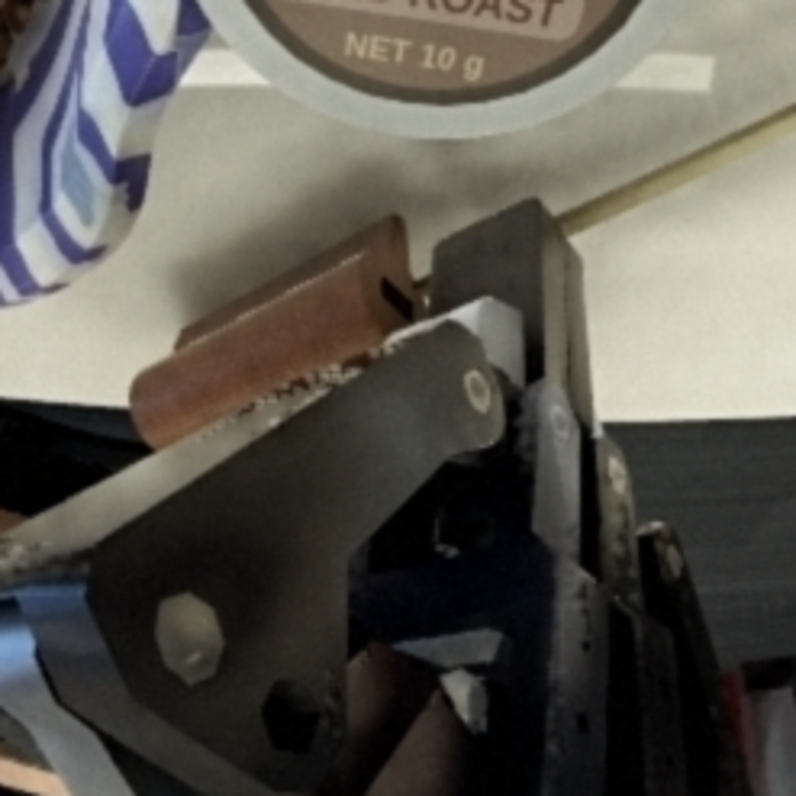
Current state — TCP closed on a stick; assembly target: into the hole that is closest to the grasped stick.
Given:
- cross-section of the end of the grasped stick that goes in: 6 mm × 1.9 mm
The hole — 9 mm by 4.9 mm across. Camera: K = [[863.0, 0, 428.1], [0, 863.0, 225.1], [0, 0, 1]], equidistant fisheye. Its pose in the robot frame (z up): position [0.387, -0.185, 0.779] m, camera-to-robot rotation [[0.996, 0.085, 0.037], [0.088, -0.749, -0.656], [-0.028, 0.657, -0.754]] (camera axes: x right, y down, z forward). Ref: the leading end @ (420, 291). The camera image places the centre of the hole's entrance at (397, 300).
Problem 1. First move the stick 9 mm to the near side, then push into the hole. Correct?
Not yet. Twist the stick 19° clockwise, as seen from its back end. Then make that move, and slide it straight in.
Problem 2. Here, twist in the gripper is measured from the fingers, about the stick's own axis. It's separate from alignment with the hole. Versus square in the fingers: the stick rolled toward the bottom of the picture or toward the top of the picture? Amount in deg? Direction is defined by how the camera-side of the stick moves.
Hard to tell from this view: somewhere between 5° up and 39° down. A closer look or another angle would help.
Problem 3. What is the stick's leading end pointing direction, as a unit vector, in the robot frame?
[-0.76, -0.65, -0.02]
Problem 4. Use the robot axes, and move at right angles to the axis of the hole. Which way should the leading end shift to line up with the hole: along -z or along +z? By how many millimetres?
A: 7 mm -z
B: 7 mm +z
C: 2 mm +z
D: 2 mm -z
B
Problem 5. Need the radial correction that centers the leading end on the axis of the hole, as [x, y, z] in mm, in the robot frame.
[-3.8, 4.3, 6.7]
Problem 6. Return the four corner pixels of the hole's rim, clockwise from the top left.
(382, 274), (414, 304), (413, 325), (380, 295)
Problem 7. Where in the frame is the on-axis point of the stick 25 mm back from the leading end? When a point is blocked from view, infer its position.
(543, 234)
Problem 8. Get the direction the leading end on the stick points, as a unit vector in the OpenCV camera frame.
[-0.81, 0.41, 0.41]
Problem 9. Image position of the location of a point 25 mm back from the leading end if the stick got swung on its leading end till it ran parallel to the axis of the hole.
(542, 231)
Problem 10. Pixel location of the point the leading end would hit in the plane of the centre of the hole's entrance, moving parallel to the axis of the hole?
(419, 291)
